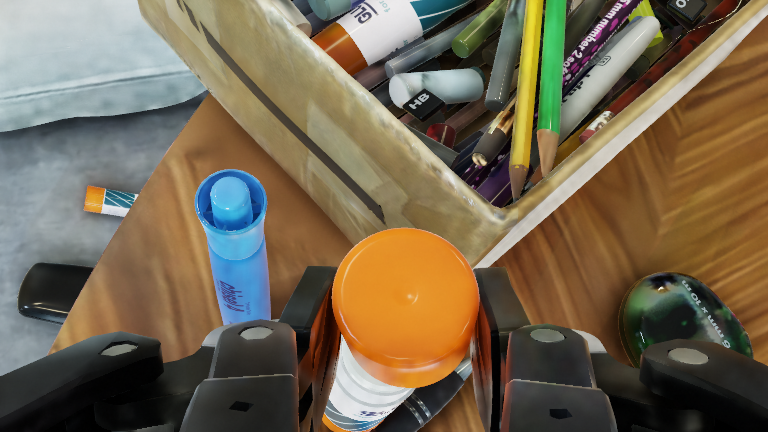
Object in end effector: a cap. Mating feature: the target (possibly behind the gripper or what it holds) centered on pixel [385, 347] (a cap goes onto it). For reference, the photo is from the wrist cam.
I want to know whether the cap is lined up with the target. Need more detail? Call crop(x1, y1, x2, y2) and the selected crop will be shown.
crop(280, 212, 500, 432)
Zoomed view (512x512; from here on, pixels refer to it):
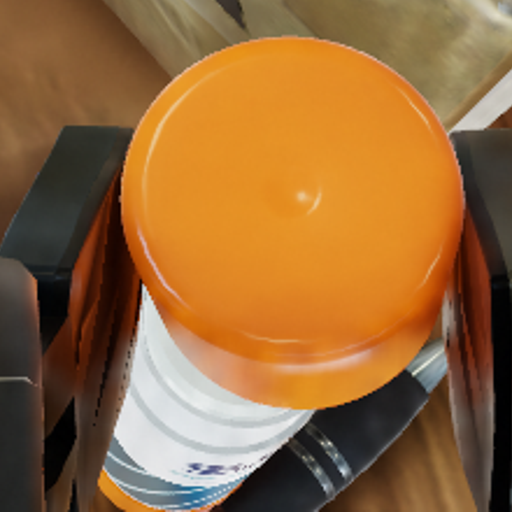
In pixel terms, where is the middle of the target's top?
(245, 315)
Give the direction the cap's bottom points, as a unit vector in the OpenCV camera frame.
[0.03, 0.37, 0.93]
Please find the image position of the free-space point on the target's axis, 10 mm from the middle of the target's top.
(258, 295)
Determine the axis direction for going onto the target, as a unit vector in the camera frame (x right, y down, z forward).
[-0.15, 0.39, 0.91]
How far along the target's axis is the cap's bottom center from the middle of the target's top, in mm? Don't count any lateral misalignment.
Hard to tell when looking along the axis: about 25 to 44 mm. A side view would help.
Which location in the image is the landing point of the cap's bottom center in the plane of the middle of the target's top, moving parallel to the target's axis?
(243, 334)
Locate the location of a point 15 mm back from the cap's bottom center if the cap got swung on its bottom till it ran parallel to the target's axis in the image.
(328, 218)
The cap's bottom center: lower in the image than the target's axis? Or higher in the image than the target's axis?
Lower
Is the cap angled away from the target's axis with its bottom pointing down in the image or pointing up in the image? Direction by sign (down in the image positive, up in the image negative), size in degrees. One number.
-1
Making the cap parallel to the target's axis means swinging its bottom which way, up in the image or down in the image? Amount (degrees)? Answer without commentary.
1 deg down
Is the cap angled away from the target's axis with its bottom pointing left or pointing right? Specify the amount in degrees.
10 deg right
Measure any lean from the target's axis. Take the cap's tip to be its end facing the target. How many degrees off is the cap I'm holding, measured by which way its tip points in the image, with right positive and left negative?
10°
